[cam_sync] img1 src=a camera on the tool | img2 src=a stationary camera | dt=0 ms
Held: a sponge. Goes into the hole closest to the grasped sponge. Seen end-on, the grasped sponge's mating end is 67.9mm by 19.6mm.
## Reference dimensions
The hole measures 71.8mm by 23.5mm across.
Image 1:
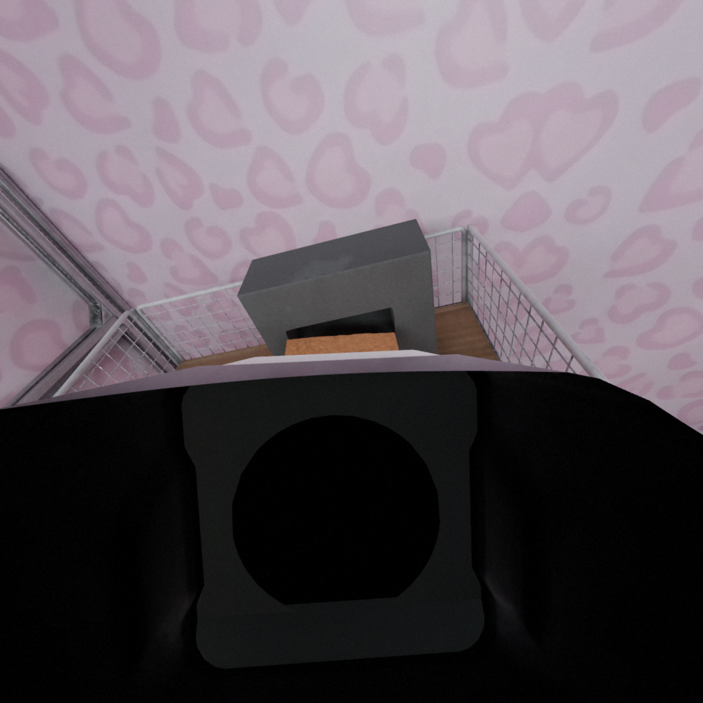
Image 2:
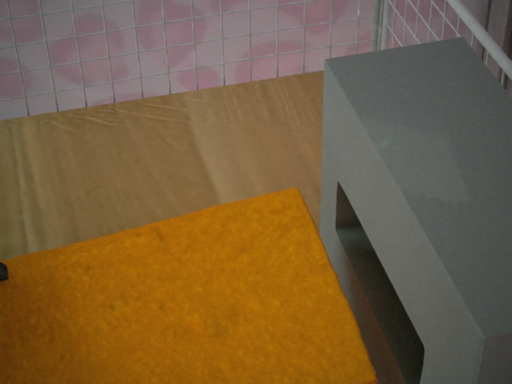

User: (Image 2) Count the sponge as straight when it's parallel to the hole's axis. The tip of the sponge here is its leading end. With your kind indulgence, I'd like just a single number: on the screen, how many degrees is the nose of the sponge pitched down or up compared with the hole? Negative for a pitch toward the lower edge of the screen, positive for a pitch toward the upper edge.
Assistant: +3.5°
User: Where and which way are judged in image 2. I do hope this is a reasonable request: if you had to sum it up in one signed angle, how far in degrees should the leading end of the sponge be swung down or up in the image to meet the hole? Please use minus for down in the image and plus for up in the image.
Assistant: -3.5°
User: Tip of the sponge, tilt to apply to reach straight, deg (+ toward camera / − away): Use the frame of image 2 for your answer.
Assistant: -3.3°
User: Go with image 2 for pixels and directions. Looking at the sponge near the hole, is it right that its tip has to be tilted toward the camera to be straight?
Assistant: No
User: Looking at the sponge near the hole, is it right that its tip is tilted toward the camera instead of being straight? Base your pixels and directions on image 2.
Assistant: Yes
